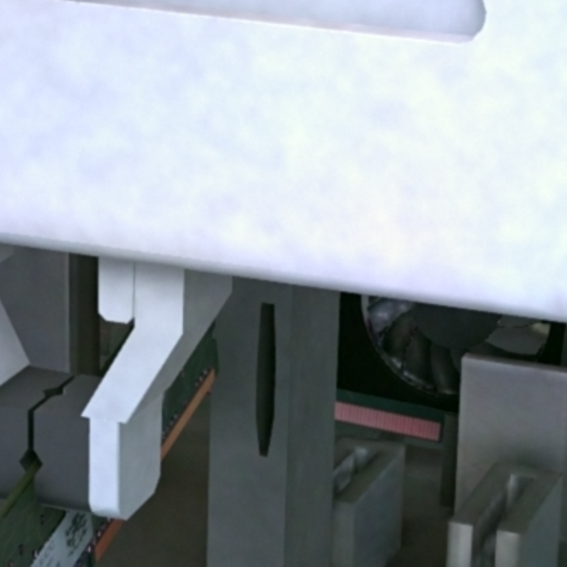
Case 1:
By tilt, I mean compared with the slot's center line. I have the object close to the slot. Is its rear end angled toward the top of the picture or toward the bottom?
Bottom
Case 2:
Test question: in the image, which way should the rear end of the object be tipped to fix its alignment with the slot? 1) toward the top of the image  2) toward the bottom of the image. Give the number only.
1
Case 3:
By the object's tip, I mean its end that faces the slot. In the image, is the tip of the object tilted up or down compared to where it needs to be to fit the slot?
up
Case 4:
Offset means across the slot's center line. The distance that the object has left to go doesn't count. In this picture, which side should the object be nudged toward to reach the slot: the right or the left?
It should be nudged toward the right.
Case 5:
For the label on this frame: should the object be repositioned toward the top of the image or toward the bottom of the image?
Bottom
